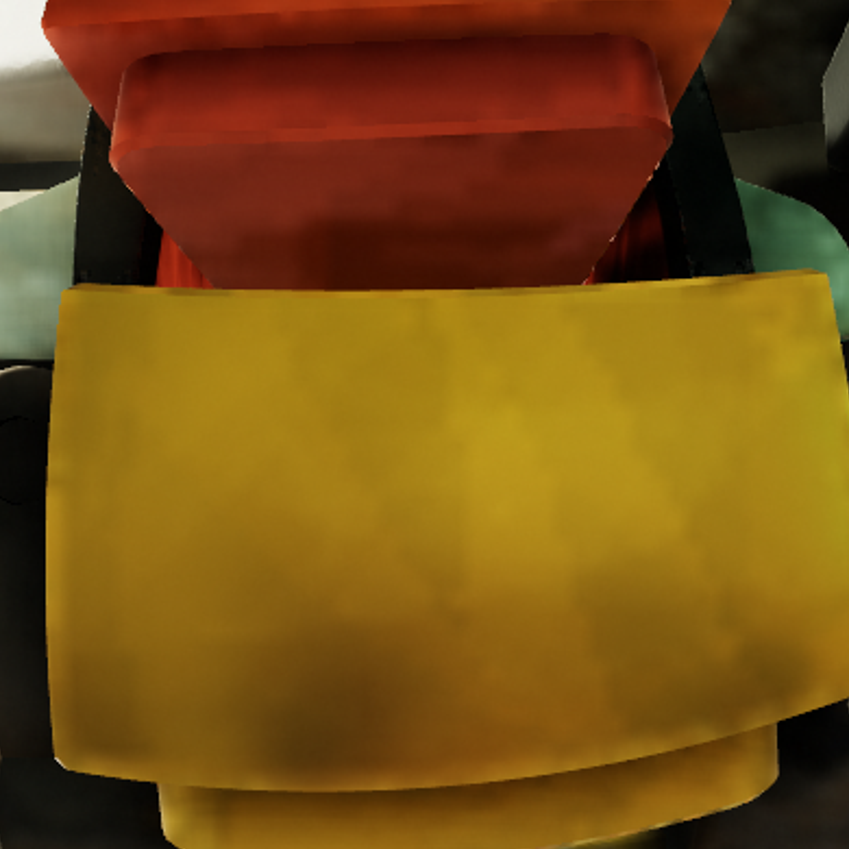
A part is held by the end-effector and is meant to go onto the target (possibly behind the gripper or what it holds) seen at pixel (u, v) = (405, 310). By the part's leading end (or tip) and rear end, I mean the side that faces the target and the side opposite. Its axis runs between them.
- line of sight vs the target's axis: 75 degrees
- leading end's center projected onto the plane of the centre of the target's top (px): [406, 316]

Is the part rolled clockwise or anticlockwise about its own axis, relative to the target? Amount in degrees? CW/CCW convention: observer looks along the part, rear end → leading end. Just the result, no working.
clockwise, 5 degrees
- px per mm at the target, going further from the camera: 3.3

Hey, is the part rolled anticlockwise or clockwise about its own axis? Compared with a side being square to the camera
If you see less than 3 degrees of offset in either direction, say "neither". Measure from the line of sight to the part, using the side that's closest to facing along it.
clockwise
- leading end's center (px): [410, 395]

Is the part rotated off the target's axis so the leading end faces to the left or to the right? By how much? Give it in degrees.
right, 1 degree

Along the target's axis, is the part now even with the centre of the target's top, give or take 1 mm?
no
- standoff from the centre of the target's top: 6.3 mm
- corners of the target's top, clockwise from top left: [78, 143], [701, 116], [534, 366], [291, 378]

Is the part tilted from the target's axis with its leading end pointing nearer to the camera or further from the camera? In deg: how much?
nearer, 1 degree
